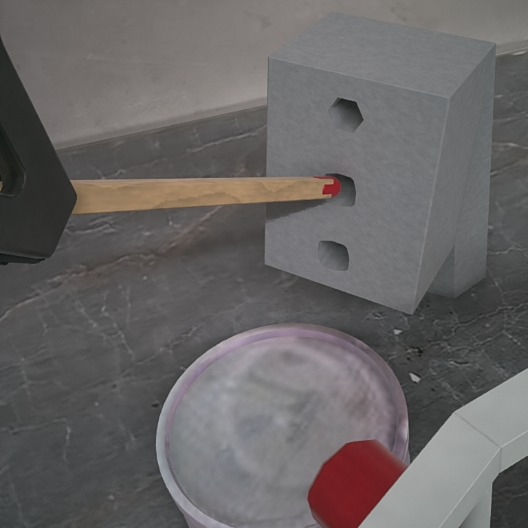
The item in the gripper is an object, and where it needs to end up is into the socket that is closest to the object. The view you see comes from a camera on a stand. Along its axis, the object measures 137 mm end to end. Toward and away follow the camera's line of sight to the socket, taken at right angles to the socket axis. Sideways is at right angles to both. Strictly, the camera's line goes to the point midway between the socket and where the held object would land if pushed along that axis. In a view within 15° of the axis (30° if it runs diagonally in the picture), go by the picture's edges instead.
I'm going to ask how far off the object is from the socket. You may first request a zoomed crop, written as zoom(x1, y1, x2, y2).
zoom(270, 130, 400, 260)
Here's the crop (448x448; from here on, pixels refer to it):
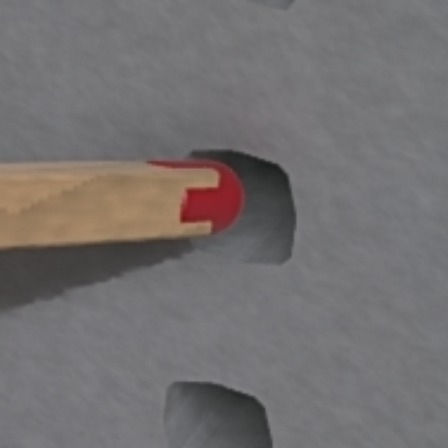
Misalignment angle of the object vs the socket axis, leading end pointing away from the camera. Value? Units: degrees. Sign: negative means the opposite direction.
+16
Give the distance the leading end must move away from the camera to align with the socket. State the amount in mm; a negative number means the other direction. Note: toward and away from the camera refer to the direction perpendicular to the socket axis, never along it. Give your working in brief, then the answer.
Leading end at (224, 196), socket at (237, 207)
Gap along the axis ≈ 1.5 mm
Pushed straight in, it lands at (230, 189)
Its miss has a component of 8.5 px toward the camera
Scale that way ≈ 8.2 px/mm
Offset = 8.5 / 8.2 = 1.0 mm
Answer: +1.0
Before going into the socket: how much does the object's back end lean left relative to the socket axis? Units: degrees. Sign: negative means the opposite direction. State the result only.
+20
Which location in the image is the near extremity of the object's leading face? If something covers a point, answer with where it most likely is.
(245, 178)
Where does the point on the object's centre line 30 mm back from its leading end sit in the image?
(57, 203)
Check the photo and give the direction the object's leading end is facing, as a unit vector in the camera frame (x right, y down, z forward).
[0.56, -0.10, 0.82]
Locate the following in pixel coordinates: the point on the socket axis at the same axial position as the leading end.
(231, 214)
